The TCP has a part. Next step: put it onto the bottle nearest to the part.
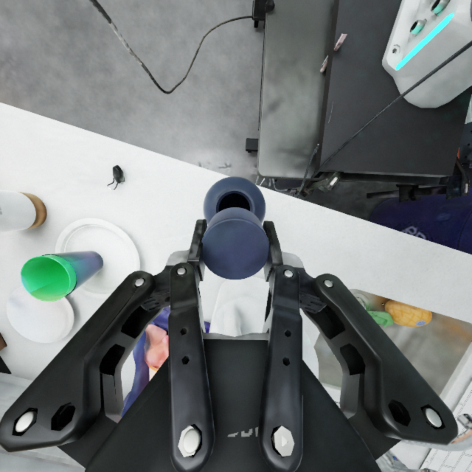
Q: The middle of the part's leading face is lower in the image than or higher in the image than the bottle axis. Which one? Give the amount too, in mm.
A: lower, 18.2 mm
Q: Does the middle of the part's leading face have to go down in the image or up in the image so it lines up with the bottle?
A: up
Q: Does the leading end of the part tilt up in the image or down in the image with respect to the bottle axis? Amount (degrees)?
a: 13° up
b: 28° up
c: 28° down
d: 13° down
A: a
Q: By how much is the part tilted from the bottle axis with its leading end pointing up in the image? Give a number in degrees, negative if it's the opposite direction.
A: 13
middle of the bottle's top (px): (234,209)
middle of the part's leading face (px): (235,234)
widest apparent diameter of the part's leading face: 56 px
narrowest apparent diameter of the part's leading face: 52 px
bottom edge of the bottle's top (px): (234,230)
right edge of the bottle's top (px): (255,209)
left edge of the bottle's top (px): (213,209)
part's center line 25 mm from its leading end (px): (235,249)
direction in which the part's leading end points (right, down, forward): [-0.01, -0.38, 0.92]
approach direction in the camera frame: [-0.01, -0.16, 0.99]
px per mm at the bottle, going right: 1.1
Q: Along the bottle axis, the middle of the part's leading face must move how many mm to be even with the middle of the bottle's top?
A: Unclear from nearly end-on: roughly 19 to 36 mm. A side view would settle it.
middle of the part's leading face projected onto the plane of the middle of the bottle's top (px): (235,230)
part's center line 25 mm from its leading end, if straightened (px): (235,240)
